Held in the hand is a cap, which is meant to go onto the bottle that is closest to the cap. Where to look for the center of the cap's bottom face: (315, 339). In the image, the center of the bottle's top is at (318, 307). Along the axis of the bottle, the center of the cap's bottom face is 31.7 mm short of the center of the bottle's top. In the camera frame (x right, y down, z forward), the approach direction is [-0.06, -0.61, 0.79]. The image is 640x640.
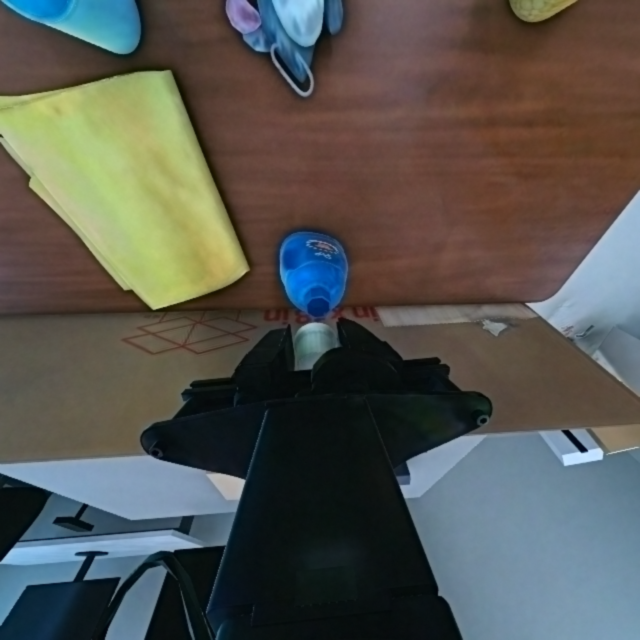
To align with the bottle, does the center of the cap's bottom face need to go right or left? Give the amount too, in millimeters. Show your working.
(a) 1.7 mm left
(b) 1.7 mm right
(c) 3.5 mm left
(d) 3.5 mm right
Leading end at (315, 339), bottle at (318, 307)
Gap along the axis ≈ 31.7 mm
Pushed straight on, it lands at (313, 310)
Its miss has a component of 4.8 px left
Scale that way ≈ 1.36 px/mm
Offset = 4.8 / 1.36 = 3.5 mm
So: d
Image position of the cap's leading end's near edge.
(313, 321)
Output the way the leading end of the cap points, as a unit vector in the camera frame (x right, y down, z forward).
[-0.06, -0.53, 0.84]
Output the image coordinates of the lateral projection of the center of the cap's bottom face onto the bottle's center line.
(321, 336)
